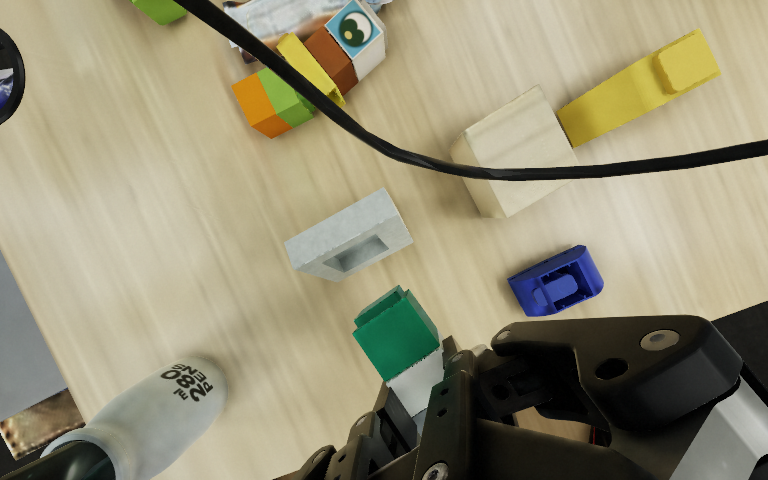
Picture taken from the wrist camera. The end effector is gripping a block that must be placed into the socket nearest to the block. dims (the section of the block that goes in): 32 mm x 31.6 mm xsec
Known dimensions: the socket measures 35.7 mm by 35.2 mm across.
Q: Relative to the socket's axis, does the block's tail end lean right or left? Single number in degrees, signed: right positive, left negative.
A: +11
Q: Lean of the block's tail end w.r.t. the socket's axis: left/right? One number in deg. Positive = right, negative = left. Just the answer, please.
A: +11
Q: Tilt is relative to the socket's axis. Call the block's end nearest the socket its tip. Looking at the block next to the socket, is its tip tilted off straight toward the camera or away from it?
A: Its tip is tilted off toward the camera.
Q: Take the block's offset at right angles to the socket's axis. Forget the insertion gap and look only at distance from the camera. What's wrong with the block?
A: Too close to the camera.
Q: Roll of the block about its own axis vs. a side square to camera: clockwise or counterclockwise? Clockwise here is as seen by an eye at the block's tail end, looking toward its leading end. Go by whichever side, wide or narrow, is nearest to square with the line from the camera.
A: counterclockwise
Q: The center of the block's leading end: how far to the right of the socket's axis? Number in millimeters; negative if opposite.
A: -0.3
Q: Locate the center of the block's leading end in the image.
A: (377, 301)
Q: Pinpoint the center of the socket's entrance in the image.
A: (358, 255)
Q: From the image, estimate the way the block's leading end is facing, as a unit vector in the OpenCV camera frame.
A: [-0.58, -0.81, 0.09]
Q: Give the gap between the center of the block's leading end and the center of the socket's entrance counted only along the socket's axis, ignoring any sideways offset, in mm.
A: 33.1
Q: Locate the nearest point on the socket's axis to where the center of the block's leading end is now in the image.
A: (379, 304)
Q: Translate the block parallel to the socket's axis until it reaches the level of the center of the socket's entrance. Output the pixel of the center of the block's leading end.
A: (354, 248)
